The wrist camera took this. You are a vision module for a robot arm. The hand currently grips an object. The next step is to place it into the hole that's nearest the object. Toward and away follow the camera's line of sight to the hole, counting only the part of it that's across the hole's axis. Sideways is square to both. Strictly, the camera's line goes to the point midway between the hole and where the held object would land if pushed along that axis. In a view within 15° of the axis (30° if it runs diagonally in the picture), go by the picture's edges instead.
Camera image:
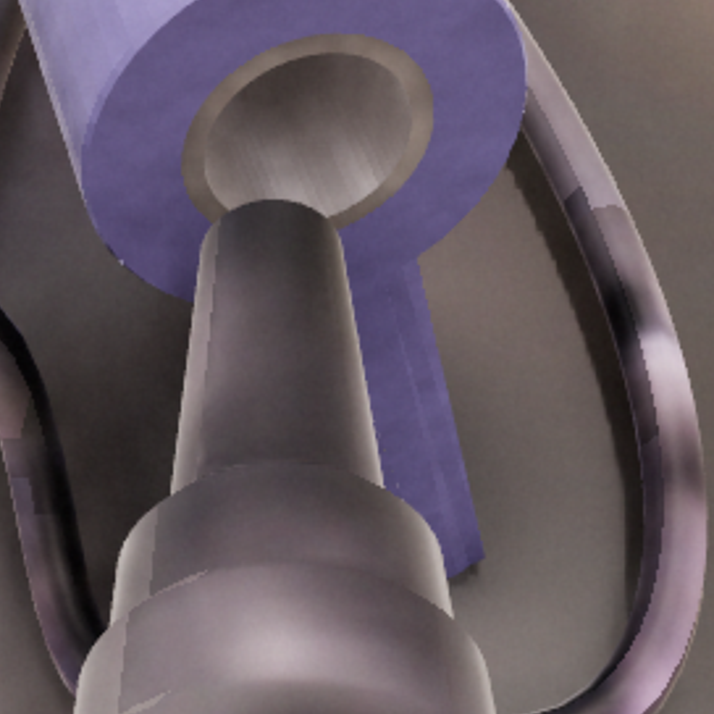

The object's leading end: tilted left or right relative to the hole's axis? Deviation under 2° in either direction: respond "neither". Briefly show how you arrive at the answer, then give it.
Leading end at (271, 253)
30 mm back along its center line: (279, 583)
If it were straight, that would be at (400, 576)
The difference has a component of 113.7 px left
At about 16.32 px/mm, that's 113.7 / 16.32 = 7.0 mm
Its rear end leans asin(7.0 / 30) = 13° that way, so its leading end points right
=> Right

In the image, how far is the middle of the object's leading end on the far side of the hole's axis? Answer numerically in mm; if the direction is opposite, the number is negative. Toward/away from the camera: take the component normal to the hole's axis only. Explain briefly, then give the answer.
Leading end at (271, 253), hole at (308, 142)
Gap along the axis ≈ 8.7 mm
Pushed straight in, it lands at (239, 174)
Its miss has a component of 1.0 px away from the camera
Scale that way ≈ 10.05 px/mm
Offset = 1.0 / 10.05 = 0.1 mm
=> 0.1

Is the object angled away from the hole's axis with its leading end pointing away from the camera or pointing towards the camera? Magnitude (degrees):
Away, 6°
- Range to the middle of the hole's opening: 15.6 cm
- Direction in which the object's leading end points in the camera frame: [0.04, -0.77, 0.64]
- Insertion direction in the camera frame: [-0.21, -0.75, 0.63]
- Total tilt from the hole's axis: 15°
